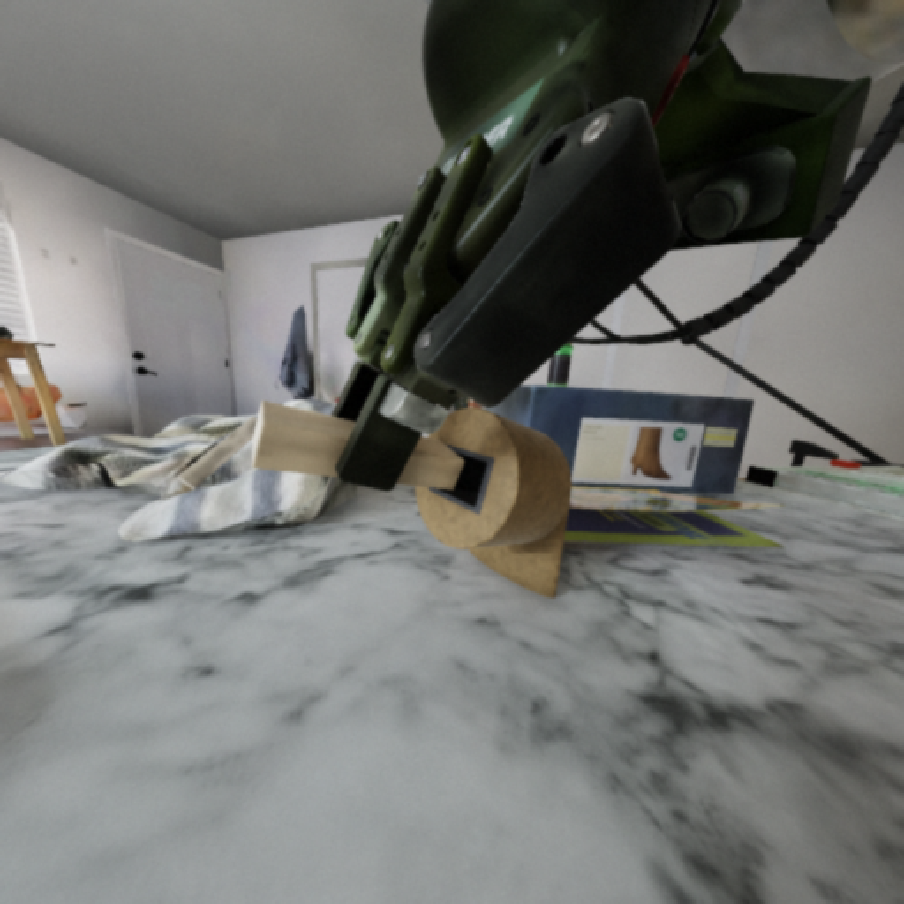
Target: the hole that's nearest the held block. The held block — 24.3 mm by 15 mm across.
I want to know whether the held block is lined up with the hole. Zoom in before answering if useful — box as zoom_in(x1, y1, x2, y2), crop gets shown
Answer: zoom_in(230, 340, 560, 670)
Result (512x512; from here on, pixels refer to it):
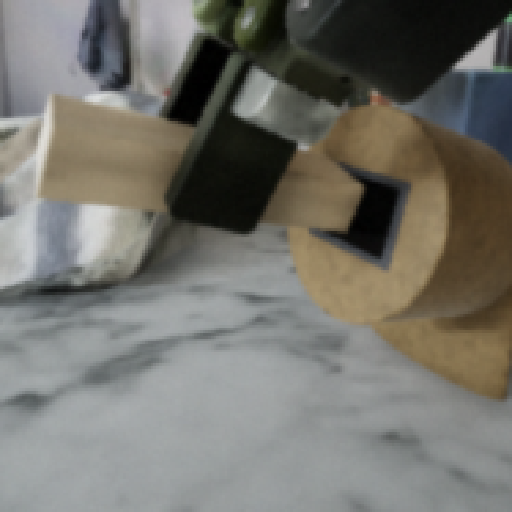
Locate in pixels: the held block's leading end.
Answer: [336, 192]
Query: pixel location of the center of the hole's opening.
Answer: [354, 210]
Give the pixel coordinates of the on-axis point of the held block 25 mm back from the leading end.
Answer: [264, 179]
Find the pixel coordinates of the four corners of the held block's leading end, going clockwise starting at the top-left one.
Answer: [326, 154], [367, 187], [347, 233], [310, 196]
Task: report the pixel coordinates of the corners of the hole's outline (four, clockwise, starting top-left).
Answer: [331, 167], [400, 188], [381, 259], [315, 228]
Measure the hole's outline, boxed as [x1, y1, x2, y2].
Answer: [315, 167, 400, 259]
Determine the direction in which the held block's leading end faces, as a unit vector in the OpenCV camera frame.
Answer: [0.79, 0.16, 0.59]
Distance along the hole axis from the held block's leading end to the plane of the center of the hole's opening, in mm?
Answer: 3.3 mm
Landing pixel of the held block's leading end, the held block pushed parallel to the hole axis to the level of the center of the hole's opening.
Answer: [344, 193]
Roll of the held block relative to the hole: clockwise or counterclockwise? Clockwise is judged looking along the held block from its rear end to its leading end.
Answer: Clockwise
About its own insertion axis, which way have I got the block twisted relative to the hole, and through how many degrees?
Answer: Clockwise, through 13 degrees.
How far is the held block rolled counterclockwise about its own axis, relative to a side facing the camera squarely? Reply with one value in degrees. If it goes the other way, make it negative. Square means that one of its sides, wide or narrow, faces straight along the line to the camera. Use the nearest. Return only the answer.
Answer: -20
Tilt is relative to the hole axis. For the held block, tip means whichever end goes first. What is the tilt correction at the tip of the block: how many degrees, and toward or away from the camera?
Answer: 7° away from the camera
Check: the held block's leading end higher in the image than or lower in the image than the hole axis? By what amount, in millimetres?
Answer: 4.5 mm higher
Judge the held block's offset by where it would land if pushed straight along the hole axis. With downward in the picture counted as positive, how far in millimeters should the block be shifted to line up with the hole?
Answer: +4.5 mm
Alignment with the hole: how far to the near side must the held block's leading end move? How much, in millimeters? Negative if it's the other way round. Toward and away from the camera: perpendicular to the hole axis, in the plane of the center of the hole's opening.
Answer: 5.6
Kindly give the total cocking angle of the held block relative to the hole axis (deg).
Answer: 7
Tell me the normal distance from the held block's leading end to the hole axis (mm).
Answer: 7.2
